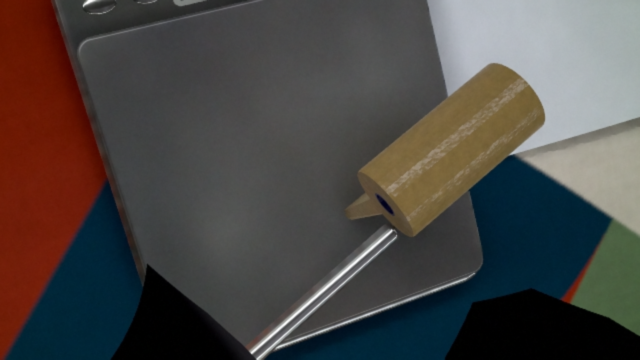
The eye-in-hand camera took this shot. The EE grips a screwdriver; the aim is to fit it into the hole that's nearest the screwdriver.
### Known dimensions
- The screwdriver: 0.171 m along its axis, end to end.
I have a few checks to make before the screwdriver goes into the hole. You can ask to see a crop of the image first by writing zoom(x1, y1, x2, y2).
zoom(290, 160, 440, 310)
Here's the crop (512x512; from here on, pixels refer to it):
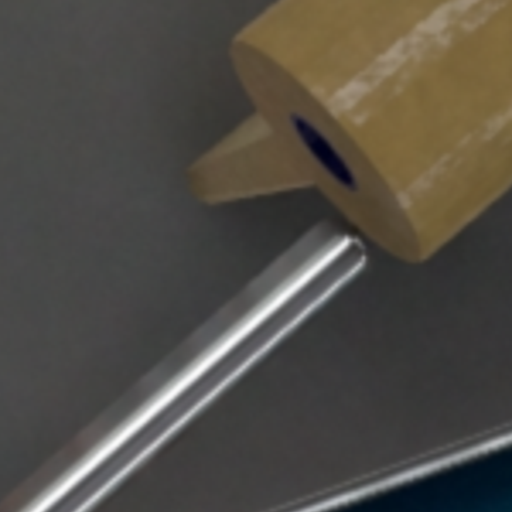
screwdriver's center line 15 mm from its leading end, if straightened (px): [175, 389]
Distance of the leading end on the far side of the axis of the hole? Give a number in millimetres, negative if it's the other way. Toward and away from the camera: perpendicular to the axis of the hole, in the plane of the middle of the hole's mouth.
1.7
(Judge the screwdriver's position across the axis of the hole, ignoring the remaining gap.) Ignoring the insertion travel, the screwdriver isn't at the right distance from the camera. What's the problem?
It's too far from the camera.
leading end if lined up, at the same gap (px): [305, 167]
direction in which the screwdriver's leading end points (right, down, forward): [0.75, -0.64, 0.16]
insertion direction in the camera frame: [0.77, -0.63, 0.15]
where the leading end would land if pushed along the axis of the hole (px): [374, 220]
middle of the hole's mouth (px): [323, 152]
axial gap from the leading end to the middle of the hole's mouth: 1.5 mm
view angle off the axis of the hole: 78.3°
